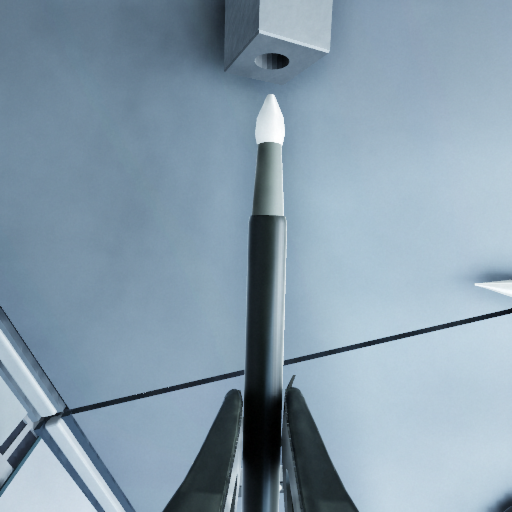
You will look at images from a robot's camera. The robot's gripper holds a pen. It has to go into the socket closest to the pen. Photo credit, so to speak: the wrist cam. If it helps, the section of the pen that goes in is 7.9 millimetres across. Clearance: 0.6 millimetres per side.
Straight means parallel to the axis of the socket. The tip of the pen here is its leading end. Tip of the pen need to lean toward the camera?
Yes
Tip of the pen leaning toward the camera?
No
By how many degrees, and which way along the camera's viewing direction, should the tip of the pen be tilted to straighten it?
4° toward the camera
